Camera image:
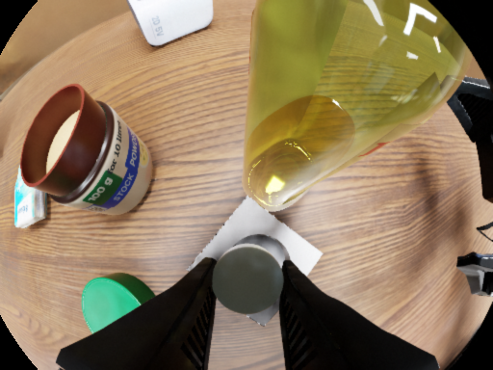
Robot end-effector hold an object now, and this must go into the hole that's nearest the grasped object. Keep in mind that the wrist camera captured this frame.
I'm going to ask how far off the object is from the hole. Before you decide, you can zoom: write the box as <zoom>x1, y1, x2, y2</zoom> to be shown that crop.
<zoom>130, 180, 310, 360</zoom>
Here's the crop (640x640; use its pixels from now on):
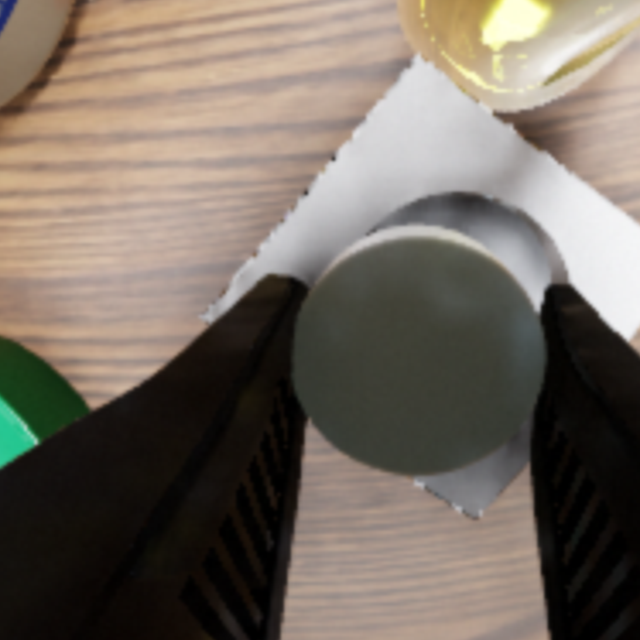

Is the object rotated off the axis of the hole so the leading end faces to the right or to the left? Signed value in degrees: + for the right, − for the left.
1

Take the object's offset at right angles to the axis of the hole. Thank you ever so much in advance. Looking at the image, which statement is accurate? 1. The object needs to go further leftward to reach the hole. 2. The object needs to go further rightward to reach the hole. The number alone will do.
2

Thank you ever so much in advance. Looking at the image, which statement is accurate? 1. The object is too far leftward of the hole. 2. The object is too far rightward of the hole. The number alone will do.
1

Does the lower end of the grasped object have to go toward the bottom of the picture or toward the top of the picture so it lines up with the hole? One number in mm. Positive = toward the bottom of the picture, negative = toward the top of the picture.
-3.7

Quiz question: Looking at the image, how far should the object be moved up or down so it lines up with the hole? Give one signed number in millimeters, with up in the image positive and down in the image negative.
+3.7 mm
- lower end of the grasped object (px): (416,330)
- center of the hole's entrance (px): (458,306)
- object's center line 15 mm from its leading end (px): (417,352)
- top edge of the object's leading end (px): (416,224)
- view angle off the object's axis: 12°

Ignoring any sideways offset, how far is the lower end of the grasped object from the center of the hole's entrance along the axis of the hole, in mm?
Hard to tell when looking along the axis: about 0 to 7 mm. A side view would settle it.
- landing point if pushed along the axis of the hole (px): (416,328)
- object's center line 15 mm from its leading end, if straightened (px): (419,353)
